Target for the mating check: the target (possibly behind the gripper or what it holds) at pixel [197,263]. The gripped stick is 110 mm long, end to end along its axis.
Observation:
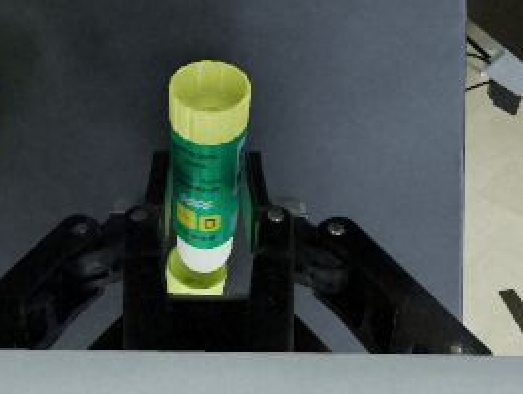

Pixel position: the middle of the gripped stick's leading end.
(203, 249)
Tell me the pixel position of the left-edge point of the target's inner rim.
(171, 257)
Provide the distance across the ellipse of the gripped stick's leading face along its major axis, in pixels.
49 px
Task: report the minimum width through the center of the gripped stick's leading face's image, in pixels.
45 px
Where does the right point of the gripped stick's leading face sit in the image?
(228, 253)
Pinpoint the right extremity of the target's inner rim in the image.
(224, 269)
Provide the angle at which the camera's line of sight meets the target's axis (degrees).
42 degrees
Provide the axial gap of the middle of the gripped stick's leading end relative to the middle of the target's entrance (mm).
9 mm
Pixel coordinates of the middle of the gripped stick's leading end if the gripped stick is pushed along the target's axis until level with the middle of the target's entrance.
(201, 261)
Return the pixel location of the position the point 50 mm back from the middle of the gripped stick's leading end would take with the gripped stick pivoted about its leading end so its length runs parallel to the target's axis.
(219, 171)
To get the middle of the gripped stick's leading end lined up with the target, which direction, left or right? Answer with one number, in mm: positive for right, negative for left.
-2
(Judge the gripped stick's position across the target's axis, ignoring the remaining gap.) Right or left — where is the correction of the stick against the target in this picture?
Left
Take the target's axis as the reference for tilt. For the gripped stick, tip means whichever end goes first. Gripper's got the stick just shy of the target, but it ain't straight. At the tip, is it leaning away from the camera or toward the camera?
Away
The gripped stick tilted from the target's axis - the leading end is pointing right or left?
Right
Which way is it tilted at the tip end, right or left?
right
